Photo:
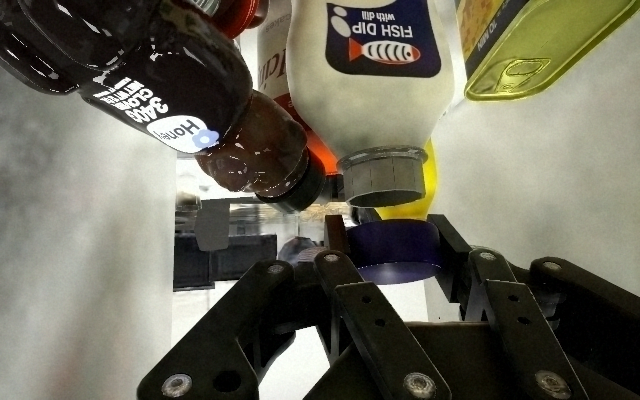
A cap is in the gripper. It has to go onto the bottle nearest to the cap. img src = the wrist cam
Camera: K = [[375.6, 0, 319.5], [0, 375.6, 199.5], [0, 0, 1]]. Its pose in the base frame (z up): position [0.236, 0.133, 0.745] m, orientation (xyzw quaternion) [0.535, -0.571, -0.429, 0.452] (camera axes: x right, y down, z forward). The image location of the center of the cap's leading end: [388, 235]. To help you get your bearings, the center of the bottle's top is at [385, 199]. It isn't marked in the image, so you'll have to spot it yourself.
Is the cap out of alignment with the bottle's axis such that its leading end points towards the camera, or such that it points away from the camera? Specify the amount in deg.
12 degrees away

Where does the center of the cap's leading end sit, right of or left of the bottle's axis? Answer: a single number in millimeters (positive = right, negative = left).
-0.2

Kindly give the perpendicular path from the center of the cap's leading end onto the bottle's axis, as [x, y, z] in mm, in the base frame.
[-2.9, -0.7, 0.0]

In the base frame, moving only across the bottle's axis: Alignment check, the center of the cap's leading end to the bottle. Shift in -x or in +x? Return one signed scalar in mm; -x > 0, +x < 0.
2.9

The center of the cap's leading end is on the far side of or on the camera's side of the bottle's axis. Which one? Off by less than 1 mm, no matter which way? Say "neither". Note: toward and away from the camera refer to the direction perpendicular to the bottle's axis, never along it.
Camera's side

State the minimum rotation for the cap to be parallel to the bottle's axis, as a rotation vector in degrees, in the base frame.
[2, -12, 0]

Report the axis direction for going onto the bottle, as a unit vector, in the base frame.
[0.00, 0.00, -1.00]
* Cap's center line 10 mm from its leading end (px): [390, 258]
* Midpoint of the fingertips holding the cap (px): [382, 233]
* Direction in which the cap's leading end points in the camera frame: [-0.02, -0.91, 0.42]

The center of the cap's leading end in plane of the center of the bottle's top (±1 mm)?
No
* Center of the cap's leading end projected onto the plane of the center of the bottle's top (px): [384, 198]
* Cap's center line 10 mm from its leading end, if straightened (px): [390, 259]
